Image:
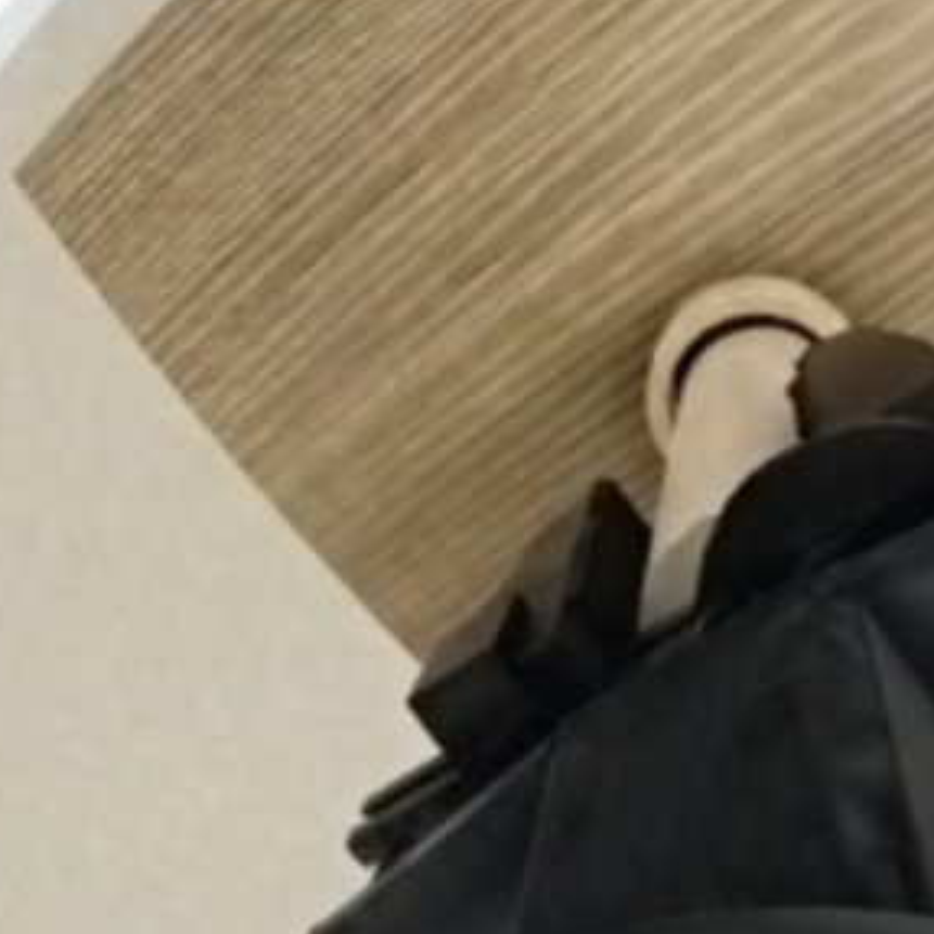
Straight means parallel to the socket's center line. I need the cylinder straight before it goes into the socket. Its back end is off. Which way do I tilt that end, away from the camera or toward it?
Away from the camera.
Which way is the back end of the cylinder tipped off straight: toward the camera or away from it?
The back end is tipped toward the camera.
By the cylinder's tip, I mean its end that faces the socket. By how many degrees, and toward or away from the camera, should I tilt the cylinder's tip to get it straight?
4 degrees, toward the camera.
